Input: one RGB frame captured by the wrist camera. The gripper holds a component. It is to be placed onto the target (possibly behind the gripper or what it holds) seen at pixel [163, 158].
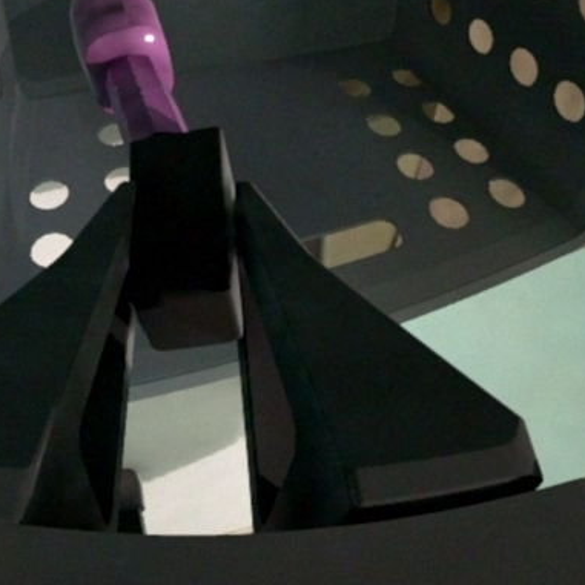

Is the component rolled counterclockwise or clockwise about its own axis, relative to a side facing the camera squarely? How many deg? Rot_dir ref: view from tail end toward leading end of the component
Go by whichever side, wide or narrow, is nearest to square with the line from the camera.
Counterclockwise, 11 deg

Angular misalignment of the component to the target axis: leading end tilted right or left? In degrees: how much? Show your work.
Leading end at [183, 169]
30 mm back along its center line: [186, 278]
If it were straight, that would be at [226, 270]
The difference has a component of 39.9 px left
At about 5.68 px/mm, that's 39.9 / 5.68 = 7.0 mm
Its tail end leans asin(7.0 / 30) = 13° that way, so its leading end points right
Final answer: Right, 13 deg

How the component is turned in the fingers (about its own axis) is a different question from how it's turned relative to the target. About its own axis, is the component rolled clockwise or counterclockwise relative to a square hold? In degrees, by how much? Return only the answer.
Counterclockwise, 12 deg
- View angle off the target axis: 39 deg
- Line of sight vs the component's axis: 40 deg
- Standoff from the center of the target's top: 5.1 mm
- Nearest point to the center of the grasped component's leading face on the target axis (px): [169, 172]
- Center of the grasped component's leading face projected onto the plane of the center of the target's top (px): [177, 155]
